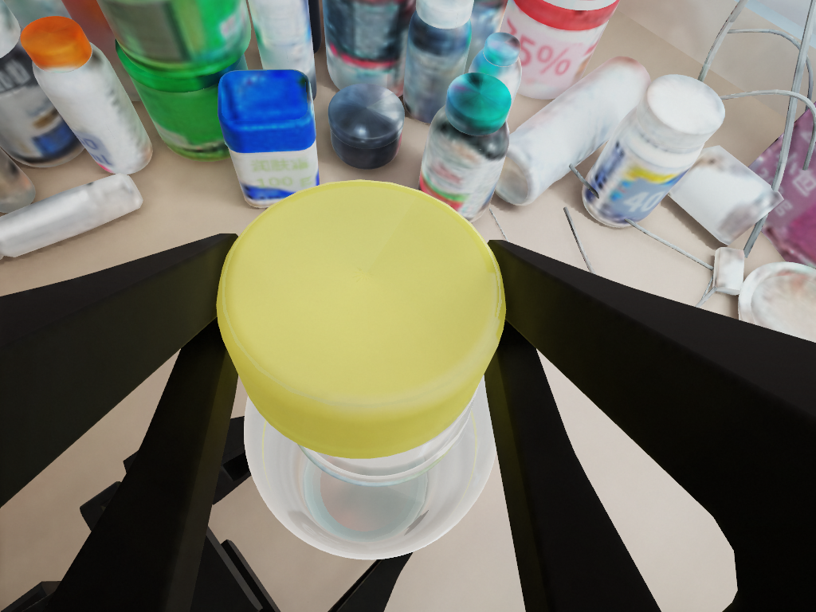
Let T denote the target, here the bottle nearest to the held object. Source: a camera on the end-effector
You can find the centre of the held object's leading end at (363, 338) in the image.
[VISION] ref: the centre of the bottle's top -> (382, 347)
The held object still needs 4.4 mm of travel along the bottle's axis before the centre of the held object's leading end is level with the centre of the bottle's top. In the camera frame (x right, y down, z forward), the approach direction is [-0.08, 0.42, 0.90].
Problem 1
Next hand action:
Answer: Swing the held object's upper end 8.4 degrees closer to the camera, pivoting on its leading end. Shift the held object 3.3 mm right. Then guide it straight on.
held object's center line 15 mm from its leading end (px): (365, 288)
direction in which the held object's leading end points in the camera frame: [-0.09, 0.55, 0.83]
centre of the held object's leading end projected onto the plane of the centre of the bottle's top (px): (363, 347)
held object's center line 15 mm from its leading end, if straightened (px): (363, 301)
